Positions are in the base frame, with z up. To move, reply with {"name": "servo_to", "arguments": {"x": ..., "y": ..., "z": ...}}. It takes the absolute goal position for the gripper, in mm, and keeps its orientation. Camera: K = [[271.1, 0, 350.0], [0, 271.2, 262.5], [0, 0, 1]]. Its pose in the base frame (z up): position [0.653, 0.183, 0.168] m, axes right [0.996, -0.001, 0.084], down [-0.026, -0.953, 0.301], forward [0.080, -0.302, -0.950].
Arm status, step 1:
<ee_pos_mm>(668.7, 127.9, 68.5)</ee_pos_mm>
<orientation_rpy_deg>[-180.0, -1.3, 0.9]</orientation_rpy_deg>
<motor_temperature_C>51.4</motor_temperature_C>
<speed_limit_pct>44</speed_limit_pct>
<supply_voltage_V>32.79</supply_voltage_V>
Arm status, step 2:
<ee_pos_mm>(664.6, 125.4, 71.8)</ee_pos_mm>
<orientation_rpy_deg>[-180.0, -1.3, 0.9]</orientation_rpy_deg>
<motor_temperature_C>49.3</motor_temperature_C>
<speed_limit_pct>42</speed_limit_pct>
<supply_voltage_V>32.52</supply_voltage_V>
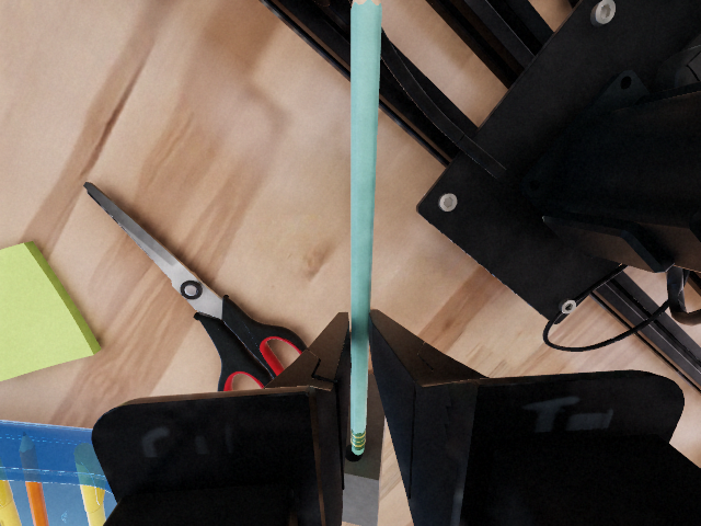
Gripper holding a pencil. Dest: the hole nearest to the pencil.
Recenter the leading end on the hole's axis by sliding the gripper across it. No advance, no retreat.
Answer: {"name": "servo_to", "arguments": {"x": 662.4, "y": 125.4, "z": 71.2}}

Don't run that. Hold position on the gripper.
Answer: {"name": "servo_to", "arguments": {"x": 664.6, "y": 125.4, "z": 71.8}}

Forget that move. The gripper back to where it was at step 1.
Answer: {"name": "servo_to", "arguments": {"x": 668.7, "y": 127.9, "z": 68.5}}
